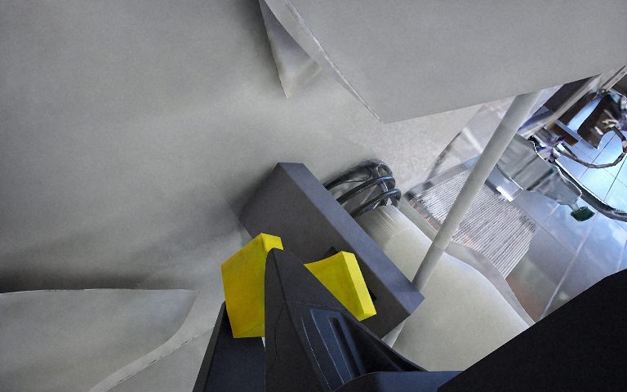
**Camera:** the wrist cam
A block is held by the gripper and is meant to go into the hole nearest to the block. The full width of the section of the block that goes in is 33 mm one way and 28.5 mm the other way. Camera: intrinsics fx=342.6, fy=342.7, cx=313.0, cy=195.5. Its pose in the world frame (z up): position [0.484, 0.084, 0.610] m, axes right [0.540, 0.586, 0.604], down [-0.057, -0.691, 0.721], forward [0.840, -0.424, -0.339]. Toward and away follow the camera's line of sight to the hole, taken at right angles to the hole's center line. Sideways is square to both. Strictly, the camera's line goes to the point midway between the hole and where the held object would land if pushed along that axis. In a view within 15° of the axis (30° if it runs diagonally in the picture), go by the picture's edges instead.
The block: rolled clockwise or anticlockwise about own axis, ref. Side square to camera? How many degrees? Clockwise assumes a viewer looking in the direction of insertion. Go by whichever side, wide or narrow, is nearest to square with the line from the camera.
Anticlockwise, 28 deg
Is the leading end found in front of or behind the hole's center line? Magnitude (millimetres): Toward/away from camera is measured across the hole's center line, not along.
In front, 12.3 mm
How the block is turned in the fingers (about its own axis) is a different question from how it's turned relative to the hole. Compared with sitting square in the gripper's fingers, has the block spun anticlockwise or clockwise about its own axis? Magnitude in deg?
Clockwise, 10 deg
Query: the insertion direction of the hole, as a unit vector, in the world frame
[1.00, 0.00, 0.00]
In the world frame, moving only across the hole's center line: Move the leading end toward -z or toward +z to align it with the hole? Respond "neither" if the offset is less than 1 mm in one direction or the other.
-z
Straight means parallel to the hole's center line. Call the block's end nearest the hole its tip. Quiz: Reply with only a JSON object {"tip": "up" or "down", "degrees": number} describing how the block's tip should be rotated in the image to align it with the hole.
{"tip": "up", "degrees": 21}
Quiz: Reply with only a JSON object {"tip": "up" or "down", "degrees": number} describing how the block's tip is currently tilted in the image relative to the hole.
{"tip": "down", "degrees": 21}
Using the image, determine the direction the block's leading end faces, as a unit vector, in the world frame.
[0.93, -0.07, 0.35]
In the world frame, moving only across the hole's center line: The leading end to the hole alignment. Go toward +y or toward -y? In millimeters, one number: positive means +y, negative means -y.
-11.4
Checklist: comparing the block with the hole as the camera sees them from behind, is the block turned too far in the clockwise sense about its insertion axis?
Yes
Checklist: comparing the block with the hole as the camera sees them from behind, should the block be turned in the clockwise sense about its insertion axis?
No
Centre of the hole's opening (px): (335, 288)
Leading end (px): (343, 293)
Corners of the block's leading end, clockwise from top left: (315, 277), (353, 252), (377, 313), (333, 336)
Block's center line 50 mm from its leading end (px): (268, 287)
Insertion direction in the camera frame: [0.54, -0.06, 0.84]
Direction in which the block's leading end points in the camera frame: [0.68, 0.25, 0.69]
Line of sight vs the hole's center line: 34 deg
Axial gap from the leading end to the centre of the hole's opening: 14.1 mm
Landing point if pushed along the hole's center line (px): (355, 286)
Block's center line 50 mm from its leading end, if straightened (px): (283, 331)
